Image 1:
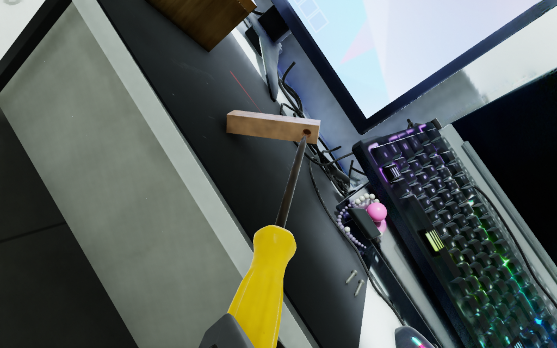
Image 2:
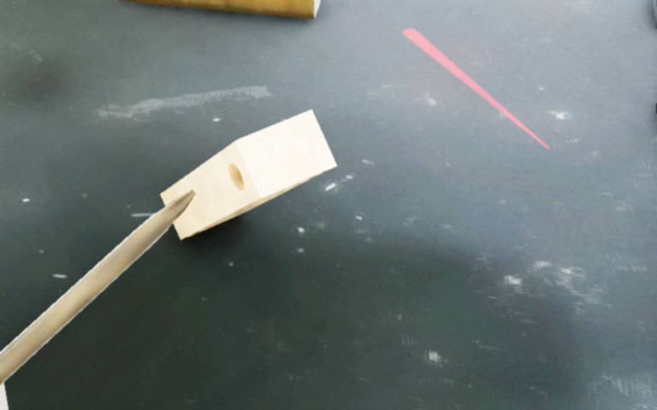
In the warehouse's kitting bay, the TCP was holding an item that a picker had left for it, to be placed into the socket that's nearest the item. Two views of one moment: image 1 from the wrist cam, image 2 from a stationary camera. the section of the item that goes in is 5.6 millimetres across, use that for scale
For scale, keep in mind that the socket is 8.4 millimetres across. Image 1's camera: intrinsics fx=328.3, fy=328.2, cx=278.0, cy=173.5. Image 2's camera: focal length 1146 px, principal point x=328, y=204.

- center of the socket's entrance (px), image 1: x=306, y=133
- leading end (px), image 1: x=304, y=136
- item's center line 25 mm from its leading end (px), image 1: x=300, y=153
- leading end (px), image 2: x=194, y=191
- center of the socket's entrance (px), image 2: x=236, y=176
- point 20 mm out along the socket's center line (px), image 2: x=171, y=204
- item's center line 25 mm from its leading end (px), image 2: x=126, y=253
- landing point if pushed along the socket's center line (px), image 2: x=234, y=174
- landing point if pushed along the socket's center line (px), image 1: x=306, y=132
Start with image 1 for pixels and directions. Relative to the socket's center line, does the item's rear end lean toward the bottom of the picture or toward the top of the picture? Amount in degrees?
18° down
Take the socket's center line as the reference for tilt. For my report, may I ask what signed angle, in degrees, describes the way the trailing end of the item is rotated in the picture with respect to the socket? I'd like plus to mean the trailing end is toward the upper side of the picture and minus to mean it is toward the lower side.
-18°
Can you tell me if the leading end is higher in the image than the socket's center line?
yes
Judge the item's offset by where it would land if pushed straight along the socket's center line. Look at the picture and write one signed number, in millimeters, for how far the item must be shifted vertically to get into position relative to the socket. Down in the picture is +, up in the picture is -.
+1 mm
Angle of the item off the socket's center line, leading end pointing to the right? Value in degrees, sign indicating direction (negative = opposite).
3
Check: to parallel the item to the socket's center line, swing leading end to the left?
yes
